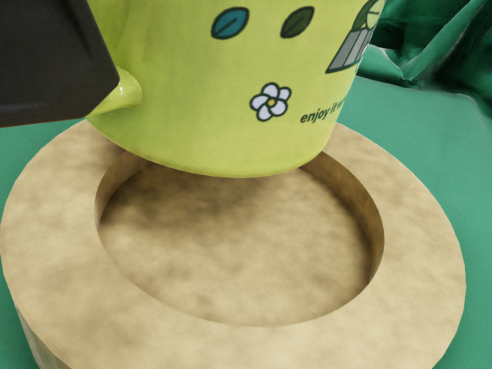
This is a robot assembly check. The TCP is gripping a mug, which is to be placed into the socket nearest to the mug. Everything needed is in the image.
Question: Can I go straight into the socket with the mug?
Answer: No. Tilt the mug's upper end 5° left and 2° to the near side, pivoting on its leading end. Move the mug 16.1 mm right and 27.6 mm to the near side. Then push it straight in.
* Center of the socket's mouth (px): (243, 202)
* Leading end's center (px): (206, 103)
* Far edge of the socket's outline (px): (248, 125)
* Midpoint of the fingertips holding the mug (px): (72, 81)
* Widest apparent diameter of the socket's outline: 292 px
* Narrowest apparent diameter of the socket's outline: 198 px
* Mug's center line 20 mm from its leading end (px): (217, 44)
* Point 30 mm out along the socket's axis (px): (258, 119)
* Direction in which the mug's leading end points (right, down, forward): [-0.21, 0.73, 0.65]
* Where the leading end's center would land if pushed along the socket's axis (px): (202, 145)
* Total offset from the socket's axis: 31.9 mm
